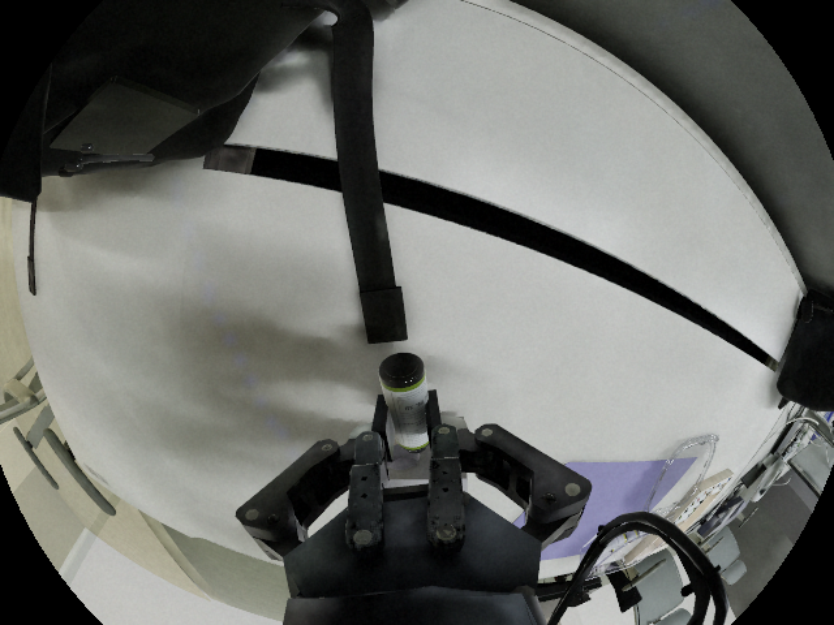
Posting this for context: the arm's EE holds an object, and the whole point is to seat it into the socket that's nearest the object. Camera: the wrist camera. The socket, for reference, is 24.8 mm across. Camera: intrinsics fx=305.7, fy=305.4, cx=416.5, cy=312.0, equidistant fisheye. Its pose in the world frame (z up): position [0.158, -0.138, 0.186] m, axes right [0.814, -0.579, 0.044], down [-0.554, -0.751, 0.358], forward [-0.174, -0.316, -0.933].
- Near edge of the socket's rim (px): [403, 469]

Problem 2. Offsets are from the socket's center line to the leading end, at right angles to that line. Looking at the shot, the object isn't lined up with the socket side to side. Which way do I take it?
Left

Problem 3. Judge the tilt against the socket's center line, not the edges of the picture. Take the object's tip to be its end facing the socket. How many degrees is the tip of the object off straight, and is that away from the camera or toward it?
10°, away from the camera

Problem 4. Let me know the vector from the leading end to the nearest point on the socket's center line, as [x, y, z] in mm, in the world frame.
[-9.4, 5.3, 1.5]

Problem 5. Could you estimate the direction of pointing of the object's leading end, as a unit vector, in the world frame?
[-0.47, -0.86, -0.17]
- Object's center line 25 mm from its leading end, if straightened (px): [411, 415]

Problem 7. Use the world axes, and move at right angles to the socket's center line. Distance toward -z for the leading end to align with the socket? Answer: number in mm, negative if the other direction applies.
-1.5

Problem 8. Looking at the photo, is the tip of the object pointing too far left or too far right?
It's pointing too far right.
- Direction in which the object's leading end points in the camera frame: [0.11, 0.85, 0.52]

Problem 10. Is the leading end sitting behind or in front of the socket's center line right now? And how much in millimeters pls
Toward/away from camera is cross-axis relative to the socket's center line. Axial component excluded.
0.3 mm behind

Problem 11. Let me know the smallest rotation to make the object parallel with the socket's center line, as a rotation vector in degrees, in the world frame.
[-9, 5, 0]
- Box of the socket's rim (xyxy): [383, 443, 419, 469]
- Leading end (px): [415, 443]
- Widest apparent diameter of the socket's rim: 37 px
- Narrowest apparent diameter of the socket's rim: 26 px
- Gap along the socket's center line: 9.6 mm
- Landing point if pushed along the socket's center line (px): [417, 453]
